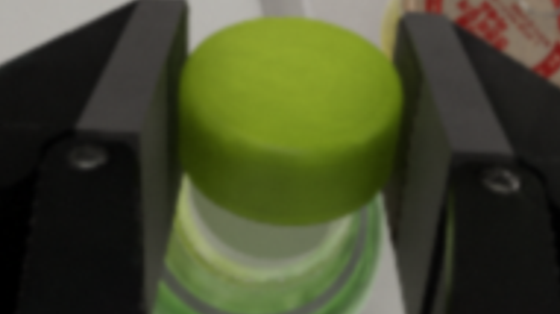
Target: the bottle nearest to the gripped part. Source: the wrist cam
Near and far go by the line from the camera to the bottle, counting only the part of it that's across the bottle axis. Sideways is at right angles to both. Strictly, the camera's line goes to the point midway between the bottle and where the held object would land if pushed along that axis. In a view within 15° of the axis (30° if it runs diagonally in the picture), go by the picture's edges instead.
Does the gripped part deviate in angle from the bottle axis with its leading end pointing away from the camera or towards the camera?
Towards
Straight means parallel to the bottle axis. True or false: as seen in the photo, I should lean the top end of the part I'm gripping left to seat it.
False
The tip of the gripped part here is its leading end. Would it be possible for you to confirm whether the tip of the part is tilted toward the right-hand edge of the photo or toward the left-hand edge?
It is tilted toward the right-hand edge.
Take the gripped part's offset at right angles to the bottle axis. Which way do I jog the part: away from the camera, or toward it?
toward
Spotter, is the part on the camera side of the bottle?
No
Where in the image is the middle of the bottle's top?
(273,175)
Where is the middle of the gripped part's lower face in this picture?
(286,143)
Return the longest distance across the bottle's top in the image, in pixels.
168
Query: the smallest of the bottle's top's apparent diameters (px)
163
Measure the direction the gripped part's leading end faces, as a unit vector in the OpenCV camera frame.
[-0.07, 0.76, 0.64]
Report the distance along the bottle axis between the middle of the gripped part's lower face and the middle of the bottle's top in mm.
Hard to tell from nearly end-on: roughly 5 to 18 mm. A side view would settle it.
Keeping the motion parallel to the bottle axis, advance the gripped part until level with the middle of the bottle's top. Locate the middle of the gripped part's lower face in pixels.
(277,163)
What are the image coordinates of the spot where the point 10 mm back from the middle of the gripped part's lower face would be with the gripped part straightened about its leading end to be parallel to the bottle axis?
(296,122)
